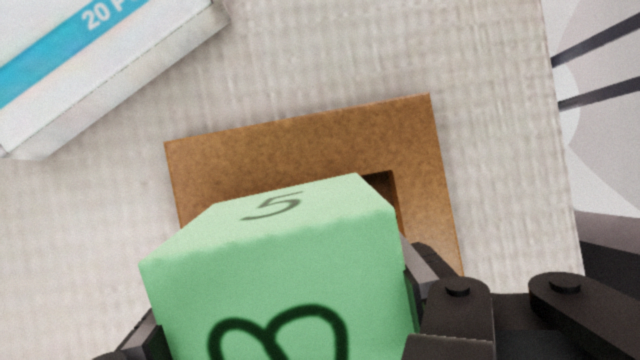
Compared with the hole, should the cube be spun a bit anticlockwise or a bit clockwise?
clockwise
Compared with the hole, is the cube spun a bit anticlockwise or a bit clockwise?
anticlockwise
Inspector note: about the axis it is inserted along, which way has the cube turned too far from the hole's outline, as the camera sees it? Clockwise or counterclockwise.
counterclockwise
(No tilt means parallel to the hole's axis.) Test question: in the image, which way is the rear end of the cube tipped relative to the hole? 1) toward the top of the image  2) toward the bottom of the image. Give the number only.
2
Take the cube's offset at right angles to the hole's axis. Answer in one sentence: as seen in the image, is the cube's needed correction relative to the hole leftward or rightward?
Its needed correction is rightward.
